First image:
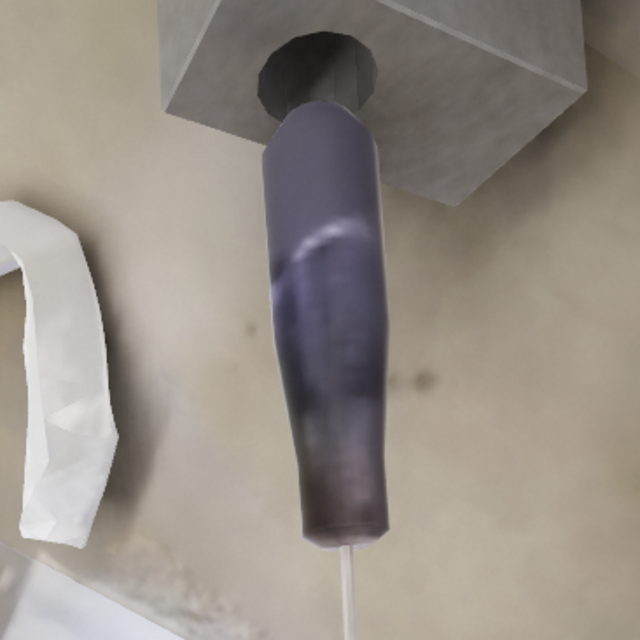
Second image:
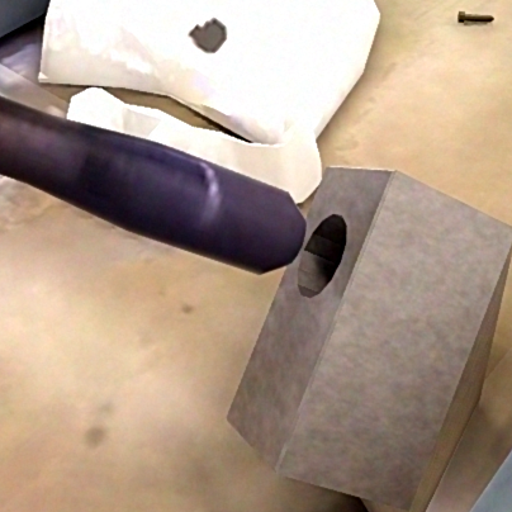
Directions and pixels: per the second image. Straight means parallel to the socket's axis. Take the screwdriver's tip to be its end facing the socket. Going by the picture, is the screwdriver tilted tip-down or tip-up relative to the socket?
tip-up

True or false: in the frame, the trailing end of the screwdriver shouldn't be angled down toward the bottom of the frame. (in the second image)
True

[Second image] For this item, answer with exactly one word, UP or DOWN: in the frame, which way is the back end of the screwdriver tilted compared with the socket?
DOWN

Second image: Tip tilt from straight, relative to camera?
2.2° toward the camera.

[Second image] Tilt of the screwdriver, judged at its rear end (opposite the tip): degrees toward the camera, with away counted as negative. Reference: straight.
-2.2°

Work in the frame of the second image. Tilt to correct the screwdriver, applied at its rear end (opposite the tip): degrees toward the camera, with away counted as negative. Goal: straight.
2.2°
